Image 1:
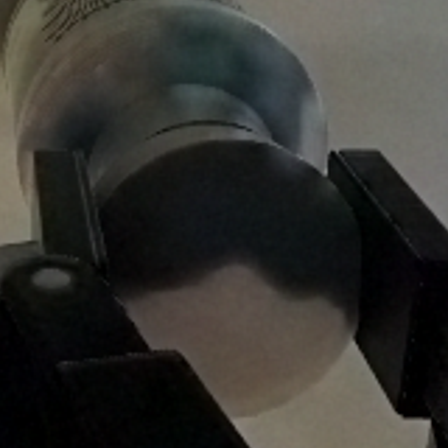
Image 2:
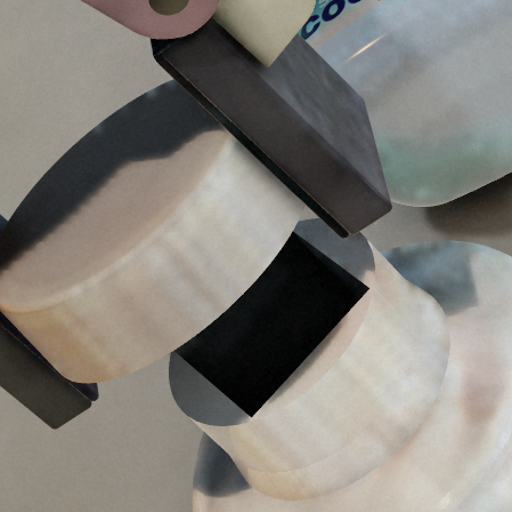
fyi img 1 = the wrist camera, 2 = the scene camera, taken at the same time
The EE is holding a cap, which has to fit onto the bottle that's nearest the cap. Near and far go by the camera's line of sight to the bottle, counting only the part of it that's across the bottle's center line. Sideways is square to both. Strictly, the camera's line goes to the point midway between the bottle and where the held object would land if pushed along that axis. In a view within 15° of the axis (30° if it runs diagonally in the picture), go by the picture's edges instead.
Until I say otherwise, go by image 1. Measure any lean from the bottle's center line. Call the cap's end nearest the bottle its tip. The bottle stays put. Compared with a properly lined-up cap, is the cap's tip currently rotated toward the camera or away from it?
The tip is rotated 11° away from the camera.
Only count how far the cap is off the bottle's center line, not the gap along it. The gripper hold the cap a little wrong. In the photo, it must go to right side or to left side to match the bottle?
Right side
